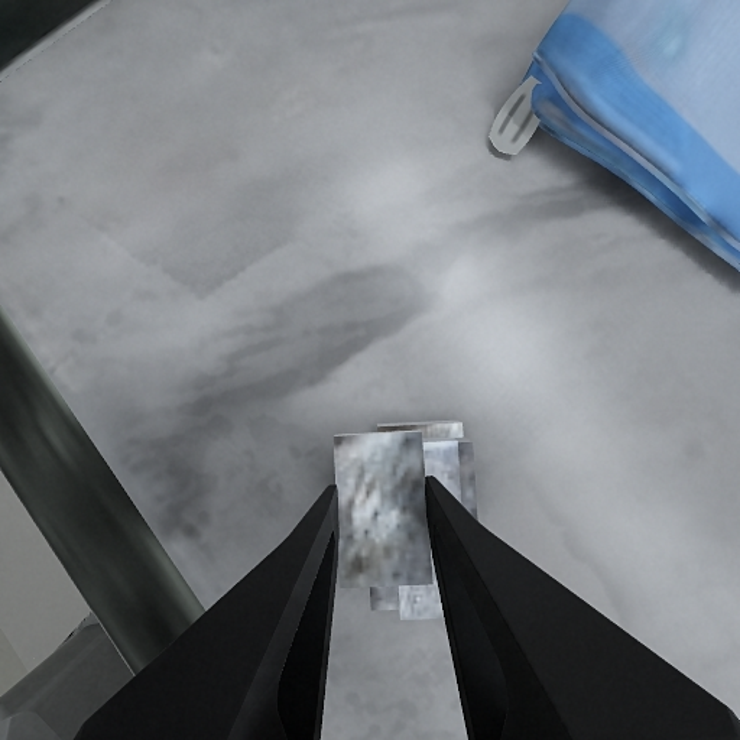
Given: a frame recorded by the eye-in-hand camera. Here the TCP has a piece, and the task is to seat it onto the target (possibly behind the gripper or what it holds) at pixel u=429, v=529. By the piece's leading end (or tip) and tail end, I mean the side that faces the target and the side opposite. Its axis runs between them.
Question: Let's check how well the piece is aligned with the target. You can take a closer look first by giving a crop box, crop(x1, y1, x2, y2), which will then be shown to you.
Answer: crop(180, 340, 570, 730)
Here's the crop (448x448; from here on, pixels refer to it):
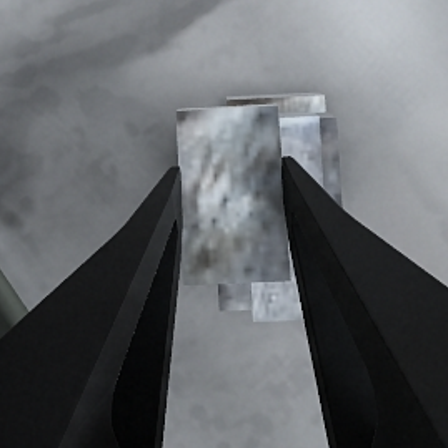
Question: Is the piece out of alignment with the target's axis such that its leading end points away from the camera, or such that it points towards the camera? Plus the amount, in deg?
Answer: 3° away
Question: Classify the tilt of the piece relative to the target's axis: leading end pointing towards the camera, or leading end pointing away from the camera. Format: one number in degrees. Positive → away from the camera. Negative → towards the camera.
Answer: 3
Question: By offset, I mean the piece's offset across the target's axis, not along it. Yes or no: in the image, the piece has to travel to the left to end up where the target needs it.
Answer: No
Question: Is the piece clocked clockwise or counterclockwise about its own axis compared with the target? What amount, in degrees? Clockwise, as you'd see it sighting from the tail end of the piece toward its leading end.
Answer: 1° counterclockwise
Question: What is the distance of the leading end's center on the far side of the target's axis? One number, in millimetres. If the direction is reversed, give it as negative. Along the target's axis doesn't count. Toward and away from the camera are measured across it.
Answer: -22
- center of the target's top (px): (286, 217)
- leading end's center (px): (231, 188)
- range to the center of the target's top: 14.8 cm
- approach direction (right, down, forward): [0.02, 0.04, 1.00]
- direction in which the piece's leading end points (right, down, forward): [0.03, 0.09, 1.00]
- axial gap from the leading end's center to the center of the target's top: 18 mm
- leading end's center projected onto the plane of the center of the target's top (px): (231, 168)
